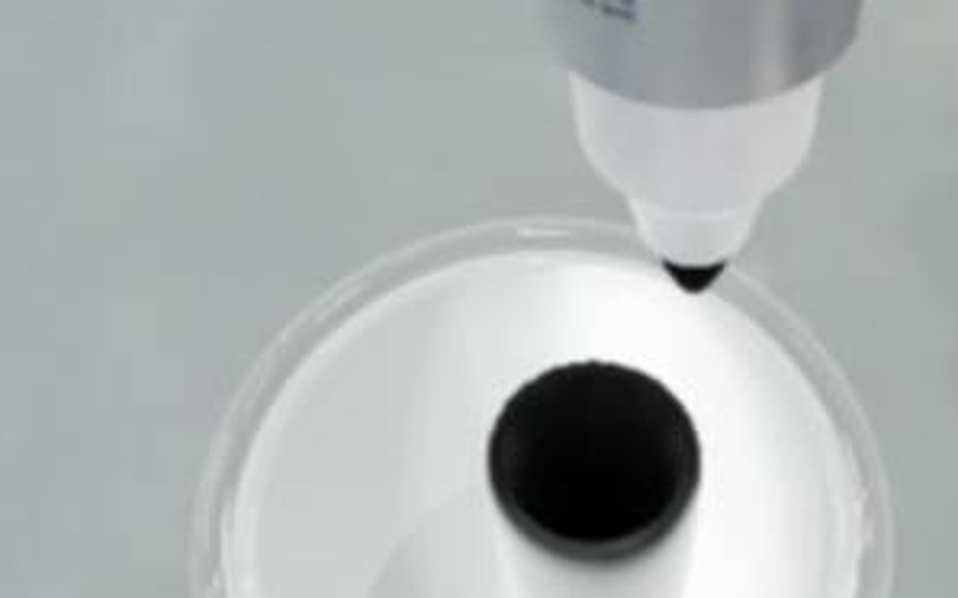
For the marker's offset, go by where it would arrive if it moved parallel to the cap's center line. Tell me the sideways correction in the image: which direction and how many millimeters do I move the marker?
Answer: Left, 6 mm

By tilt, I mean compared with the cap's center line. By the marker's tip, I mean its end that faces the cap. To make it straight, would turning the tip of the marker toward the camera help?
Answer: No

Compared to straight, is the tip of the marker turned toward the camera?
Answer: Yes

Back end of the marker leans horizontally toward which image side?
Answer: Left

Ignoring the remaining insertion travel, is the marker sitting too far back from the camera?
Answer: Yes.

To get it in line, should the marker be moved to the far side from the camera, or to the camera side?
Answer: To the camera side, 7 mm.
